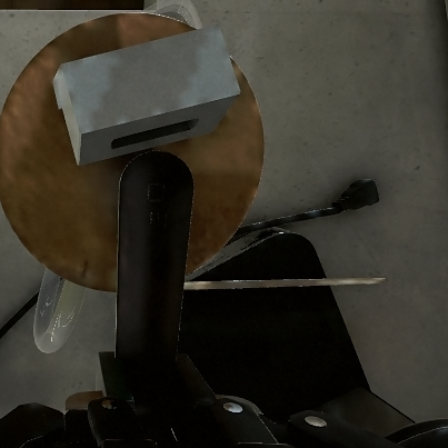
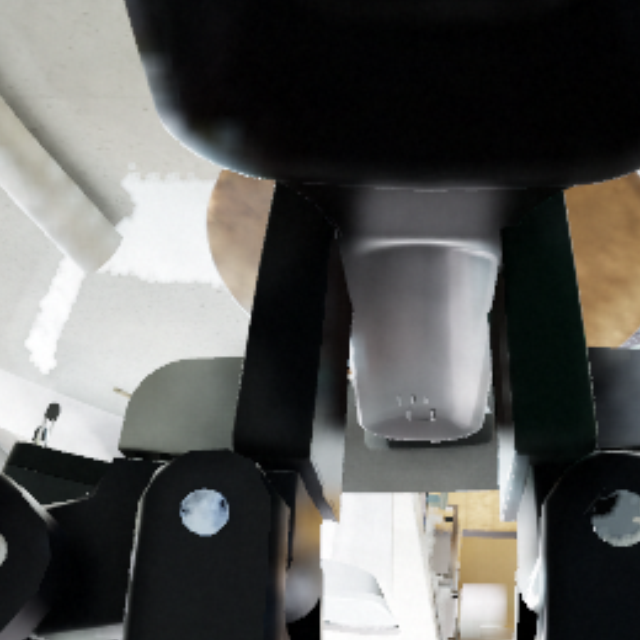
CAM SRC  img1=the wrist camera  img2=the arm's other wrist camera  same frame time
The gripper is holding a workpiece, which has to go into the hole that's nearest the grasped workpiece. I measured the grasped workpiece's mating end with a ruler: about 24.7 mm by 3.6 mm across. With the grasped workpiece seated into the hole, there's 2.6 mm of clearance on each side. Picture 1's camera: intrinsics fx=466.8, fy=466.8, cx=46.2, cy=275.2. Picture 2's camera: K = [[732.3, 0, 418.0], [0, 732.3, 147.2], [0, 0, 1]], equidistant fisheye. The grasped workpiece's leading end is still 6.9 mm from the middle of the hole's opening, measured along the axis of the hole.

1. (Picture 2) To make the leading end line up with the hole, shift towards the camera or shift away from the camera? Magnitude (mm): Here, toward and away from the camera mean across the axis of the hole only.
Away, 0.8 mm

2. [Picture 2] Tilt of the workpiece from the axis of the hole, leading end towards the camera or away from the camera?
Away

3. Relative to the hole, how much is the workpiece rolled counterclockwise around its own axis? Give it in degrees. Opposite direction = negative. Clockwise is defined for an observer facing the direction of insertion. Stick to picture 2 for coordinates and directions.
-1

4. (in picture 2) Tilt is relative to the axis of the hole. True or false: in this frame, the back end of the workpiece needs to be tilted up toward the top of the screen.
False

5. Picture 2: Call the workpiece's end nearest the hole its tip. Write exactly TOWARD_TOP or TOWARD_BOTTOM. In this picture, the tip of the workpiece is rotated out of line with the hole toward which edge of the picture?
TOWARD_BOTTOM

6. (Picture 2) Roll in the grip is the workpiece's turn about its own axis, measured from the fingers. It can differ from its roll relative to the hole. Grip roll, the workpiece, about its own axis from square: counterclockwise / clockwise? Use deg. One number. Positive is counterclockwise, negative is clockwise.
-1
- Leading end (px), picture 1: (158, 151)
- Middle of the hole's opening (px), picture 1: (153, 133)
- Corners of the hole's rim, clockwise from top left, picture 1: (112, 139), (200, 116), (193, 128), (109, 150)
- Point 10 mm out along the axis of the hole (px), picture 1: (162, 161)
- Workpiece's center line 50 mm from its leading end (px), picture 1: (148, 301)
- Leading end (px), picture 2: (420, 433)
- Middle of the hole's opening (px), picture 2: (426, 429)
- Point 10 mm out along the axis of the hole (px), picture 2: (413, 426)
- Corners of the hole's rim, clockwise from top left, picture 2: (364, 412), (491, 405), (493, 444), (364, 450)
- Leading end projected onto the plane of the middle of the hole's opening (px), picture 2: (429, 435)
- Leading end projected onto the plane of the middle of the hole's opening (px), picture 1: (153, 132)
